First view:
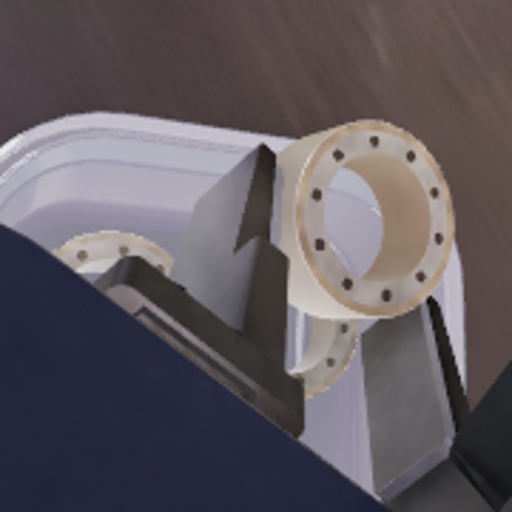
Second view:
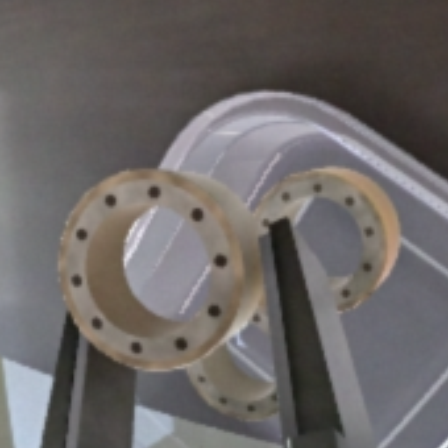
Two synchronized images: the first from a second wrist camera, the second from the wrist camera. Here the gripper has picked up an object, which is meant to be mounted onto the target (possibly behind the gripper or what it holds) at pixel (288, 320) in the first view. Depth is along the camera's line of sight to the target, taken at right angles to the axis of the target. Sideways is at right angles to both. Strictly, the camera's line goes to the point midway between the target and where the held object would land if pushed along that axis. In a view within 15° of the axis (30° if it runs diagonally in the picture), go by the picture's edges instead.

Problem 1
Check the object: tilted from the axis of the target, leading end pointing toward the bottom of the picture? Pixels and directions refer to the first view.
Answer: No
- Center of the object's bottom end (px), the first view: (333, 225)
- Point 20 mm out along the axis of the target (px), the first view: (317, 311)
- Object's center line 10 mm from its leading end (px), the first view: (358, 220)
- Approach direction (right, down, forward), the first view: [-0.46, 0.28, 0.84]
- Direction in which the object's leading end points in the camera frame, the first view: [-0.61, 0.16, 0.78]
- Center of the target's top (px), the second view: (315, 244)
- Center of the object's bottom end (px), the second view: (178, 262)
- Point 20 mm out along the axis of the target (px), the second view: (289, 259)
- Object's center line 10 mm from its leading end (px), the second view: (160, 267)
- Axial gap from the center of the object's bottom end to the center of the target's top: 44.8 mm
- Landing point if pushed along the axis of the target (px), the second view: (260, 231)
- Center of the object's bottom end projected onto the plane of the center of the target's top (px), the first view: (266, 259)
